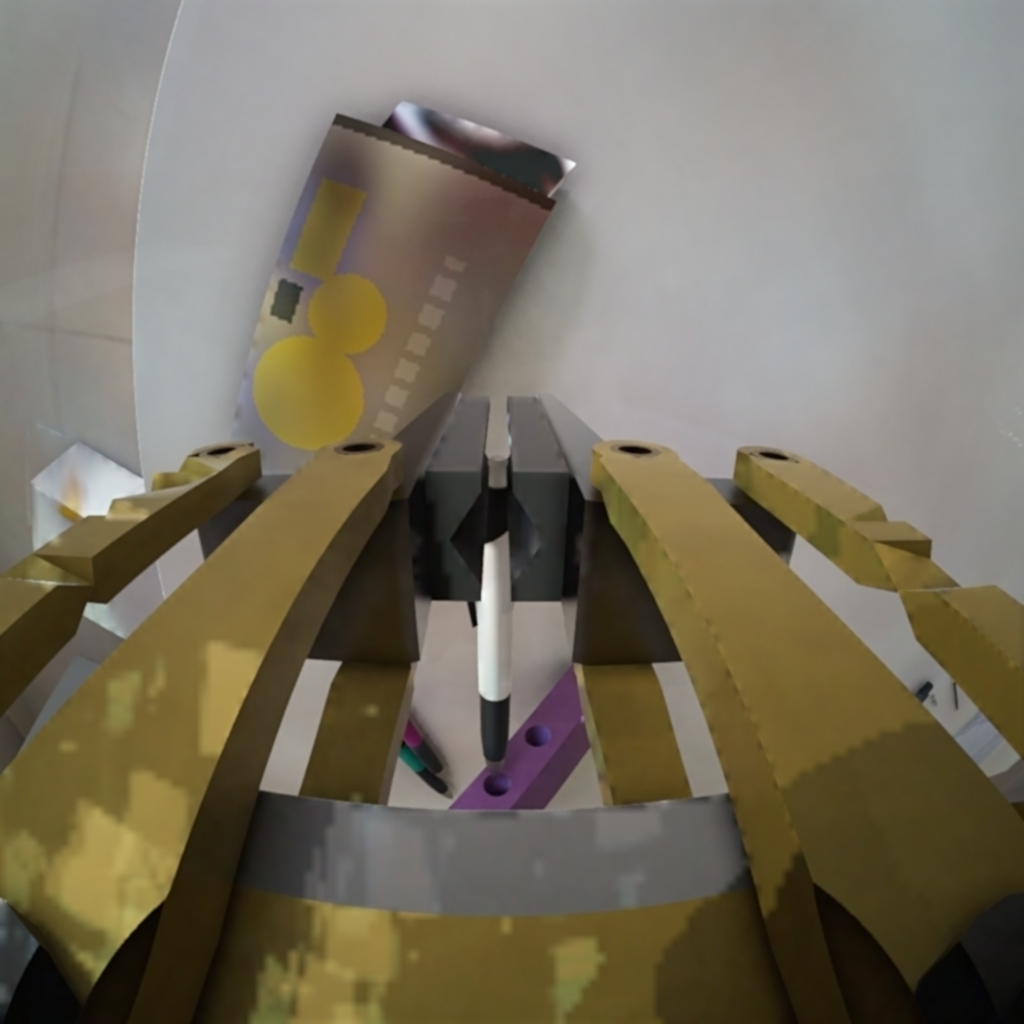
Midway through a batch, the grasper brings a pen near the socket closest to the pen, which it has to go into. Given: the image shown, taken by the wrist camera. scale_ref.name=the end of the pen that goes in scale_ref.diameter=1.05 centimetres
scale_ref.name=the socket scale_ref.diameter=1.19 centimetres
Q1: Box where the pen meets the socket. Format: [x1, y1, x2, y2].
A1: [450, 720, 560, 830]
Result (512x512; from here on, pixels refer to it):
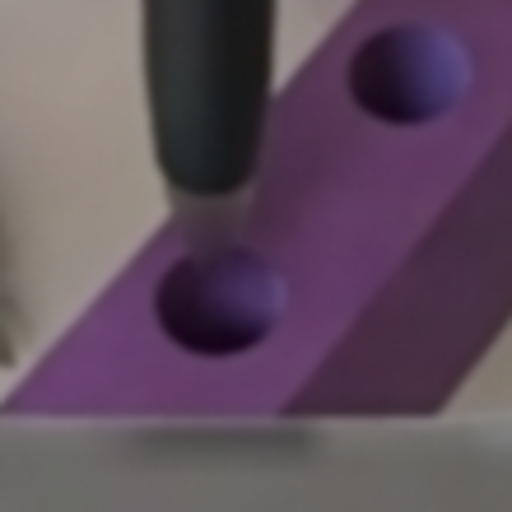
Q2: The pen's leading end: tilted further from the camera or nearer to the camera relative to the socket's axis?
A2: Nearer
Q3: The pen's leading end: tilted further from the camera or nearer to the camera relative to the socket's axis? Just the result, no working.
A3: Nearer
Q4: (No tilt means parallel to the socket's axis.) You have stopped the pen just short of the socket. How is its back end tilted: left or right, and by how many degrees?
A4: Right, 8°
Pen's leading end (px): x=207, y=266
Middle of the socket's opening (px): x=218, y=300
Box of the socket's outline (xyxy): [154, 245, 283, 357]
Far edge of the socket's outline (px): x=204, y=246
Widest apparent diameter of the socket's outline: 130 px
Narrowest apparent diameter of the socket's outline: 110 px
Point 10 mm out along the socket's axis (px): x=205, y=251
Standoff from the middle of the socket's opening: 7 mm
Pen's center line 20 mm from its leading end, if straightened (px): x=179, y=158
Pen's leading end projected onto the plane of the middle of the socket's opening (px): x=216, y=299
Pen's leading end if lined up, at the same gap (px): x=209, y=266
